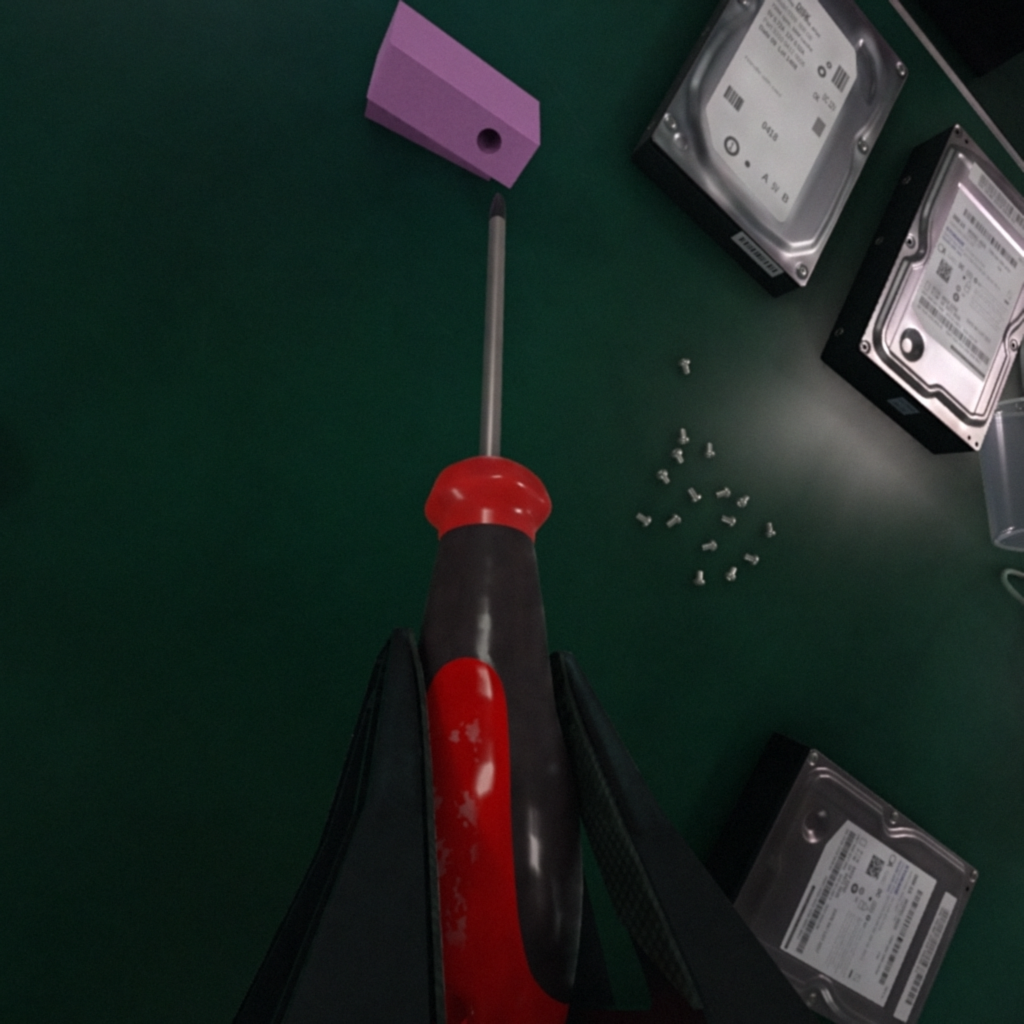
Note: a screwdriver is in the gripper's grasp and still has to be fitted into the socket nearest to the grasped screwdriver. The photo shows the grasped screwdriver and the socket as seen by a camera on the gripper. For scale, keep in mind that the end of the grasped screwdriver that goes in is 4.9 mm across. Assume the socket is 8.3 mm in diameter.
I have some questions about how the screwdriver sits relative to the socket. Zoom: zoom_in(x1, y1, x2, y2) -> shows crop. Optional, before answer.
zoom_in(440, 70, 600, 230)
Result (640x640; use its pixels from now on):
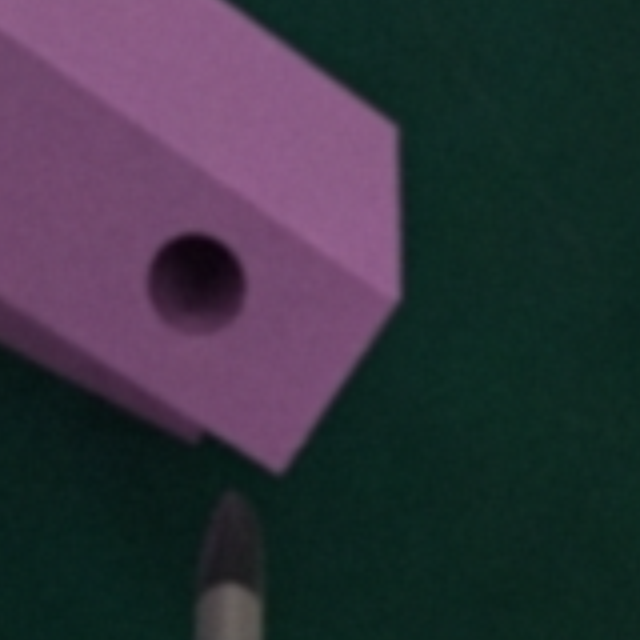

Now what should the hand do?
Move the screwdriver 3.8 mm to the left. Then push it straight in.

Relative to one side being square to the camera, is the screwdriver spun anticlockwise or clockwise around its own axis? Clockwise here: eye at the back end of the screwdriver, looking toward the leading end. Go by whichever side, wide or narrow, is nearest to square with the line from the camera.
clockwise
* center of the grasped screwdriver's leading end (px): (233, 497)
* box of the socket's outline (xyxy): [146, 233, 246, 335]
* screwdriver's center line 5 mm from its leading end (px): (231, 537)
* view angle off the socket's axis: 28.4 degrees
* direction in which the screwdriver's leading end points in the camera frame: [0.02, -0.87, 0.50]
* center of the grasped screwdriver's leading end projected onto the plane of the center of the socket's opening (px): (241, 291)
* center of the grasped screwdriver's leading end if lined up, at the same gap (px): (184, 491)
